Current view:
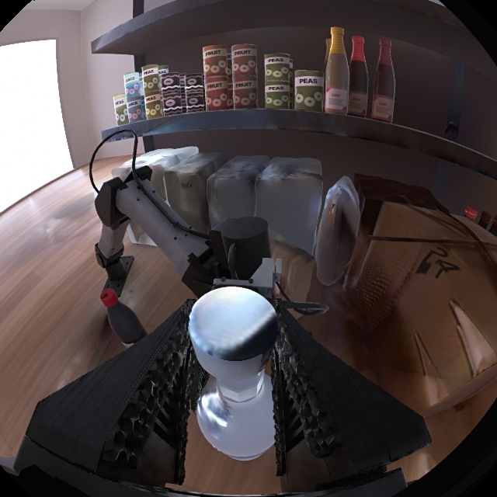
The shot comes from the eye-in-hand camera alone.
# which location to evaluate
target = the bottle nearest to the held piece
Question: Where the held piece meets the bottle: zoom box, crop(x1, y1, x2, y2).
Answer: crop(180, 290, 310, 420)
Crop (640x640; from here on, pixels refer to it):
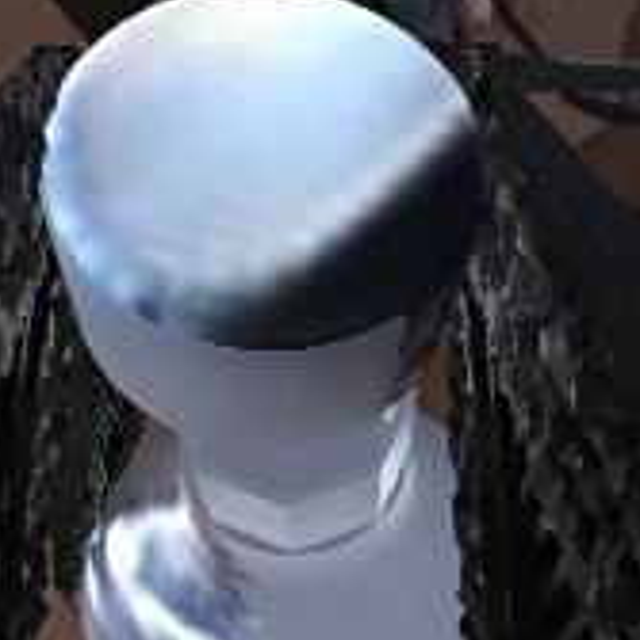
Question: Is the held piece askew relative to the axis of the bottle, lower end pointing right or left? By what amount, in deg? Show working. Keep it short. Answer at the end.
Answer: Lower end at [261, 278]
20 mm back along its center line: [260, 161]
If it were straight, that would be at [241, 155]
The difference has a component of 17.6 px right
At about 12.82 px/mm, that's 17.6 / 12.82 = 1.4 mm
Its back end leans asin(1.4 / 20) = 4° that way, so its lower end points left
=> left, 4°
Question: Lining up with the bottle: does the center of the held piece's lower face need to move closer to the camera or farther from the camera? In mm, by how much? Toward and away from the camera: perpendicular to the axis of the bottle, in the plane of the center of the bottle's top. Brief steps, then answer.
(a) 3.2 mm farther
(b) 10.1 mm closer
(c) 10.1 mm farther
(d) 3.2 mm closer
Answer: Lower end at [261, 278], bottle at [284, 389]
Gap along the axis ≈ 34.0 mm
Pushed straight on, it lands at [284, 414]
Its miss has a component of 24.1 px closer to the camera
Scale that way ≈ 7.5 px/mm
Offset = 24.1 / 7.5 = 3.2 mm
=> a
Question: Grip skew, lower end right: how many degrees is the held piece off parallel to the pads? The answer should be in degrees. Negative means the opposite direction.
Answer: 0
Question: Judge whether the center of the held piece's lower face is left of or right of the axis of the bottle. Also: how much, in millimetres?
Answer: left, 0.5 mm
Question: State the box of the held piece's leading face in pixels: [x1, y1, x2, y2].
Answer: [74, 128, 449, 452]
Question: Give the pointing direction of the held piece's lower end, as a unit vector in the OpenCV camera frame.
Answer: [-0.05, 0.79, 0.61]
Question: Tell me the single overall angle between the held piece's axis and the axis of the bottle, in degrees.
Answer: 4°
